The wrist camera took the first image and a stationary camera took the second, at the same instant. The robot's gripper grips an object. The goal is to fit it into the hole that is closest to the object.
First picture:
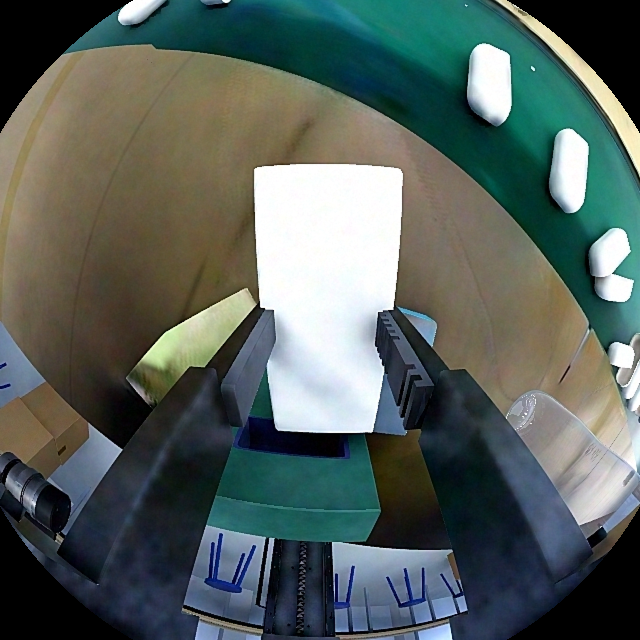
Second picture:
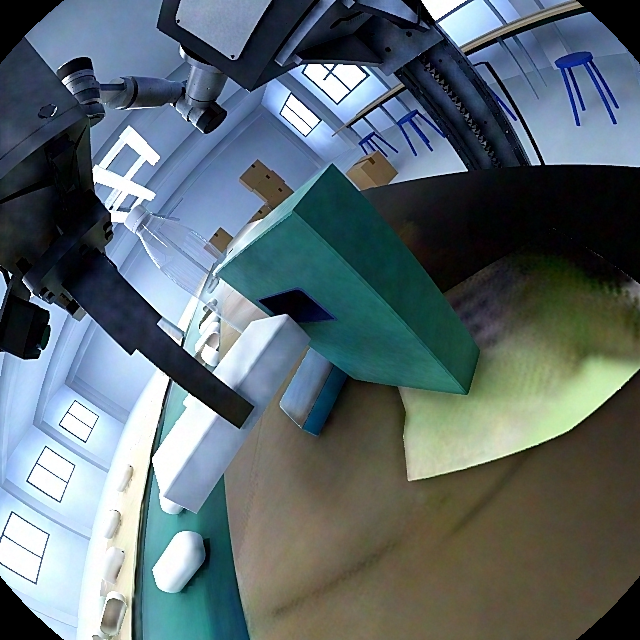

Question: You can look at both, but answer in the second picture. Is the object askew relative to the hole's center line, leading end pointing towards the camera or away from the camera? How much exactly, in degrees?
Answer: Away, 7°
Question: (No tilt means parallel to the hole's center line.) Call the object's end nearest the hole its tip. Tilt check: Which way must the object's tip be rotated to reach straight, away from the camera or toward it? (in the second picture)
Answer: The tip must be rotated 7° toward the camera.
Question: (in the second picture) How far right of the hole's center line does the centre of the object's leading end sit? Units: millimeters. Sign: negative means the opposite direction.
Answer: -0.5
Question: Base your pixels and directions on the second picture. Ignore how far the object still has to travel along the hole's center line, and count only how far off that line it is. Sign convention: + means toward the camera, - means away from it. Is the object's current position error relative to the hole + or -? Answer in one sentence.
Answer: The error is -.
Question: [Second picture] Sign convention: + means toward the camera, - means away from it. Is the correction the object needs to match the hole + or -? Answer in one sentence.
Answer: The correction is +.
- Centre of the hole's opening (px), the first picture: (292, 437)
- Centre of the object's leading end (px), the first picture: (324, 419)
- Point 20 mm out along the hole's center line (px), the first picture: (293, 403)
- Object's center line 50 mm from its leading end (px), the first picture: (325, 323)
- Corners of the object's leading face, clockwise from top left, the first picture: (281, 405), (367, 406), (372, 433), (275, 432)
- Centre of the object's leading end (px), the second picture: (279, 327)
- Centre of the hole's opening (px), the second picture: (291, 308)
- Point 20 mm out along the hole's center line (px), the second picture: (272, 340)
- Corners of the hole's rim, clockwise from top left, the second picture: (257, 300), (299, 288), (334, 319), (286, 322)
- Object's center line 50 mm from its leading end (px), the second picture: (227, 400)
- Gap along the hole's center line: 8.2 mm
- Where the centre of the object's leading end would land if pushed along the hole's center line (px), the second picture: (286, 315)
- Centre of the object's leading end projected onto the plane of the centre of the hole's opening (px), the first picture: (322, 432)
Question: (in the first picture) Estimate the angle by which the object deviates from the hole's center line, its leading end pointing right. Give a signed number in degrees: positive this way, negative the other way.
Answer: 5
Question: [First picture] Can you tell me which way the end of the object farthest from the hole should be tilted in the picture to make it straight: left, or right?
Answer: Right
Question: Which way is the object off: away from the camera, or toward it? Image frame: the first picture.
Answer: away
